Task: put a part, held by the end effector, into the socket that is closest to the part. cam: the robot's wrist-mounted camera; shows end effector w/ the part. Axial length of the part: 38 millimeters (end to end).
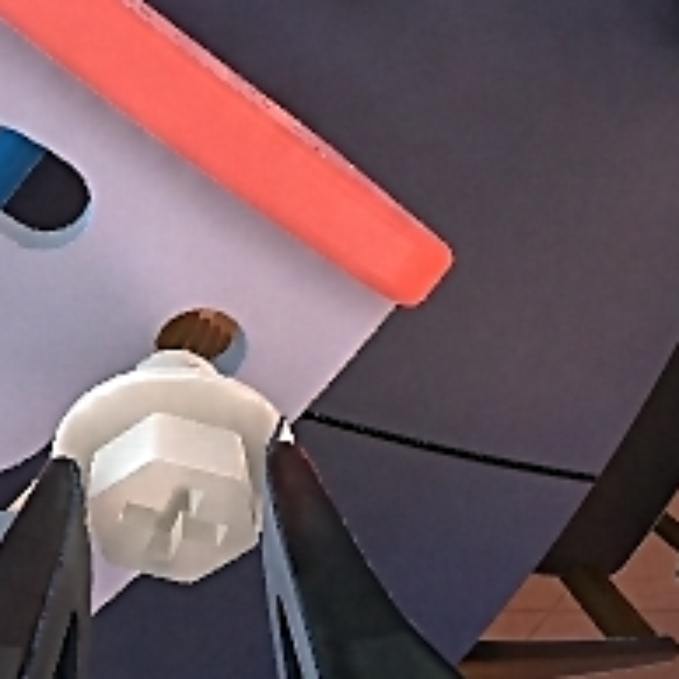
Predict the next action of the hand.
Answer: Swing the part's back end 5 degrees to the right, pivoting on its leading end. Shift the part 5.3 mm to the right and 3.6 mm toward the viewer. Then slide it straight in.
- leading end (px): (173, 379)
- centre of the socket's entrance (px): (200, 350)
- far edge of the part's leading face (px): (179, 411)
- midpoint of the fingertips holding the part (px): (174, 478)
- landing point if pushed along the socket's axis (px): (172, 374)
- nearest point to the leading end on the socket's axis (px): (201, 355)
